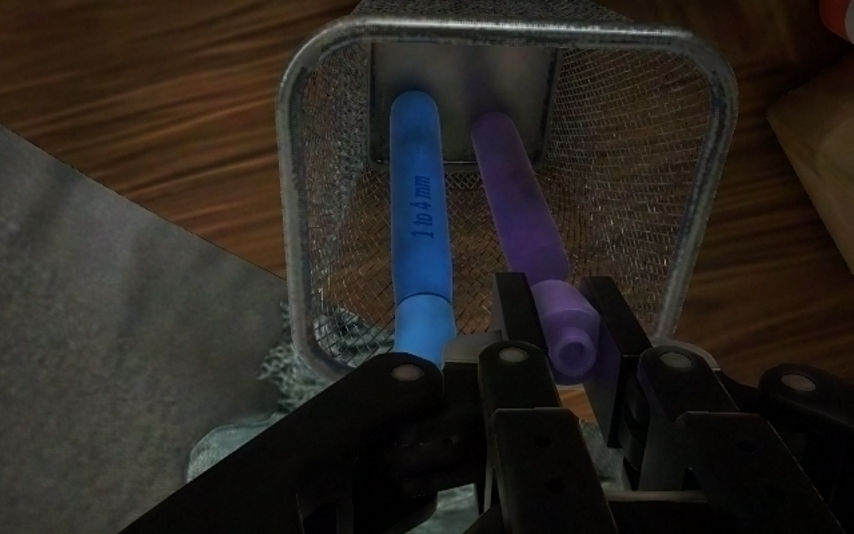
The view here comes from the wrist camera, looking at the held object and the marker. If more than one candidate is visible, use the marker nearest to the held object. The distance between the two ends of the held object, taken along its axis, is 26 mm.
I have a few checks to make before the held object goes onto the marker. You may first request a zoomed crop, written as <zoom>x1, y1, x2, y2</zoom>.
<zoom>350, 170, 690, 510</zoom>
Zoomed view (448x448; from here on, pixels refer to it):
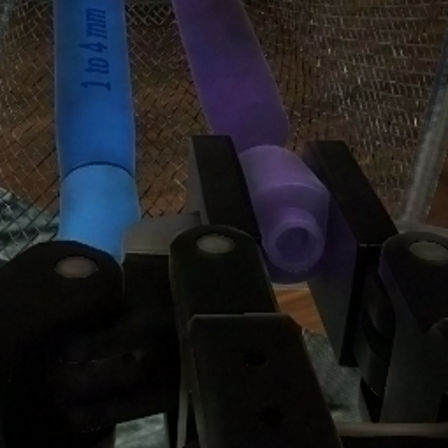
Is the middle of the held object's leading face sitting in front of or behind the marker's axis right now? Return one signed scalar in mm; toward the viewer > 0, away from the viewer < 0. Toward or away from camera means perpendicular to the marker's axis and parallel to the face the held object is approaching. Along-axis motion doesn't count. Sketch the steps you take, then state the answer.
Leading end at x=264, y=185, marker at x=252, y=132
Gap along the axis ≈ 28.5 mm
Pushed straight on, it lands at x=237, y=98
Its miss has a component of 36.4 px toward the viewer
Scale that way ≈ 3.99 px/mm
Offset = 36.4 / 3.99 = 9.1 mm
So: 9.1
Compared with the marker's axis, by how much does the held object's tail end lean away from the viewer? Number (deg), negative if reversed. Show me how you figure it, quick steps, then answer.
If it were straight, the held object would be seen about 40° from end-on
It's seen about 23° from end-on
Its tail end leans 40 - 23 = 17° toward the viewer, so its leading end points away from the viewer
So: -17
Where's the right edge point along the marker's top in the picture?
x=289, y=121
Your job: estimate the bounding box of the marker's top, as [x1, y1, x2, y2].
[214, 100, 289, 162]
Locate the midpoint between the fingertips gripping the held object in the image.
x=261, y=189
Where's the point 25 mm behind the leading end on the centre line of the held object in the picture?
x=292, y=244
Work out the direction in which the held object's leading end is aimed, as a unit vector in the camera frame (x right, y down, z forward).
[-0.01, -0.30, 0.95]
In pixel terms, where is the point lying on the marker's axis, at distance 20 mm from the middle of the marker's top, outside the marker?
x=270, y=192
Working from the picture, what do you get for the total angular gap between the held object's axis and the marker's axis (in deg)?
17°
